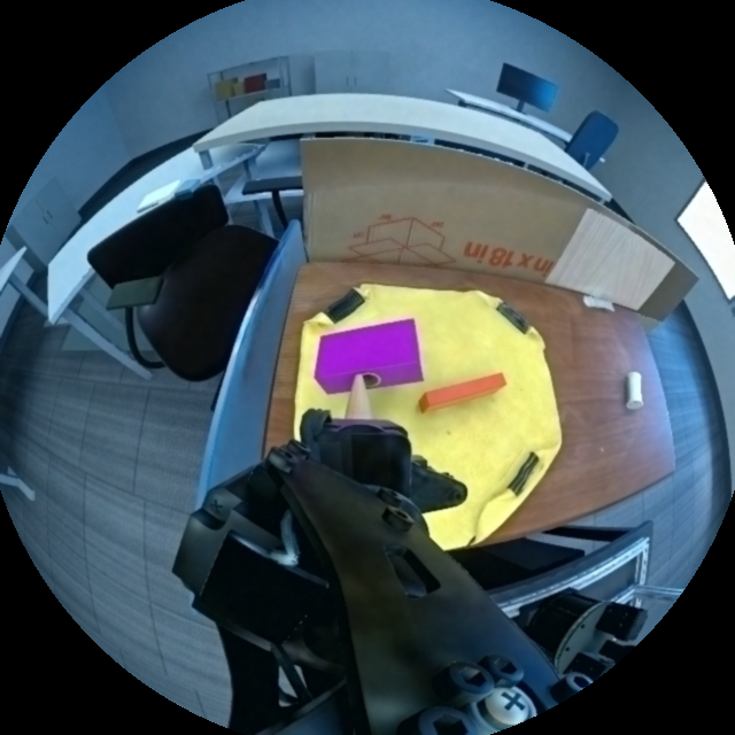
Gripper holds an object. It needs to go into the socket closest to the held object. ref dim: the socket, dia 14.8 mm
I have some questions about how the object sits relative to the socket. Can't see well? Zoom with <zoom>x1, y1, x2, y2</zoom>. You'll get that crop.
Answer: <zoom>300, 320, 420, 440</zoom>
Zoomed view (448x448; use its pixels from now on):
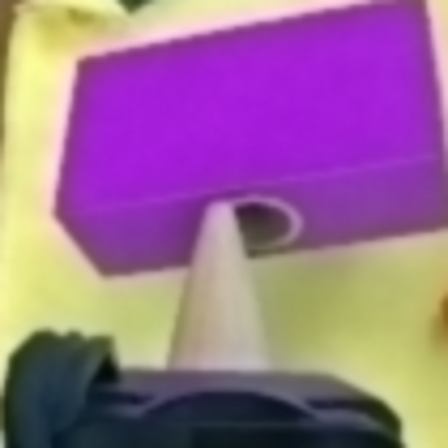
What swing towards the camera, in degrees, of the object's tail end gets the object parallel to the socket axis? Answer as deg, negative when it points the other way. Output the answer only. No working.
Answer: 18
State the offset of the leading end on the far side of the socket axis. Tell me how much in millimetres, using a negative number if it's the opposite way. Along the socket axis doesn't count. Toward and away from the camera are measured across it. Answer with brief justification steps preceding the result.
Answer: Leading end at (220, 200), socket at (254, 224)
Gap along the axis ≈ 0.2 mm
Pushed straight in, it lands at (220, 199)
Its miss has a component of 23.7 px towards the camera
Scale that way ≈ 2.99 px/mm
Offset = 23.7 / 2.99 = 7.9 mm
Answer: -7.9
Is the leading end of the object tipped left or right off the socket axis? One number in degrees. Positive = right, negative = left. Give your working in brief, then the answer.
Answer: Leading end at (220, 200)
20 mm back along its center line: (216, 306)
If it were straight, that would be at (216, 294)
The difference has a component of 0.1 px left
At about 5.6 px/mm, that's 0.1 / 5.6 = 0.0 mm
Its tail end leans asin(0.0 / 20) = 0° that way
Answer: 0
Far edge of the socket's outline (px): (253, 245)
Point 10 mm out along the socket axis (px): (253, 269)
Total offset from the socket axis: 10.4 mm
